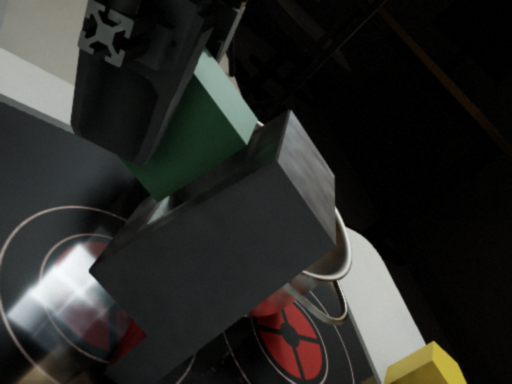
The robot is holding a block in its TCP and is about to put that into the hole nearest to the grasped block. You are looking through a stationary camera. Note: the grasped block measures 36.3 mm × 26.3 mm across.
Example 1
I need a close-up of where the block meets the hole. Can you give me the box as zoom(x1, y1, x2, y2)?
zoom(100, 30, 360, 290)
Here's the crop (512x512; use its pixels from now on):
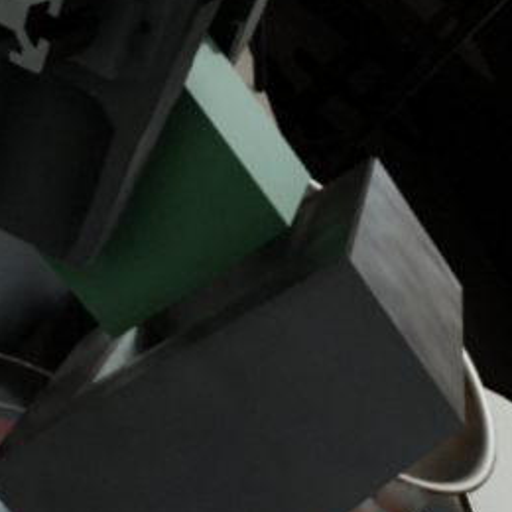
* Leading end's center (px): (216, 256)
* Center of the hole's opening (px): (199, 295)
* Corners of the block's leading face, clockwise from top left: (157, 278), (311, 176), (290, 227), (113, 341)
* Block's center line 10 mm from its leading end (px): (179, 209)
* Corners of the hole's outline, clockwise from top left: (141, 311), (301, 212), (274, 275), (90, 384)
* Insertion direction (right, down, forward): [0.56, 0.77, 0.29]
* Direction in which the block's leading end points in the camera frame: [0.58, 0.76, 0.29]
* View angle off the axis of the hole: 78 deg
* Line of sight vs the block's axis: 80 deg
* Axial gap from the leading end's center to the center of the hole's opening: 3.2 mm
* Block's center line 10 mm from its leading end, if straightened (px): (180, 208)
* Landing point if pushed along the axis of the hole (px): (227, 271)
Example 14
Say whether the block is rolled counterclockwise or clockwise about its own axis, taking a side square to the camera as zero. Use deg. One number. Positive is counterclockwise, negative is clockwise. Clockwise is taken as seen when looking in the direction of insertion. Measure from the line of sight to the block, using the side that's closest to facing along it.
-23
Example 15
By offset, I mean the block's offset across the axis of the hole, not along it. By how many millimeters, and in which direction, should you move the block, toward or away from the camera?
2.6 mm toward the camera
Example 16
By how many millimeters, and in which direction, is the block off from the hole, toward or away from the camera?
2.6 mm away from the camera
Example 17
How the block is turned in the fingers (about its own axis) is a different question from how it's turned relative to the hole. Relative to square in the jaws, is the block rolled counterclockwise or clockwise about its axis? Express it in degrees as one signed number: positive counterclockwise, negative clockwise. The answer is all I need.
2
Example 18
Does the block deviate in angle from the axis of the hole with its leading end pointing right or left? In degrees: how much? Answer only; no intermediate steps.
Right, 1 deg
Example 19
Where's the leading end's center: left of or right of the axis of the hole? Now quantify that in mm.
Right, 6.2 mm
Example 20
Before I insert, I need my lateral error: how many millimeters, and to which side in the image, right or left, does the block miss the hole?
6.2 mm, right
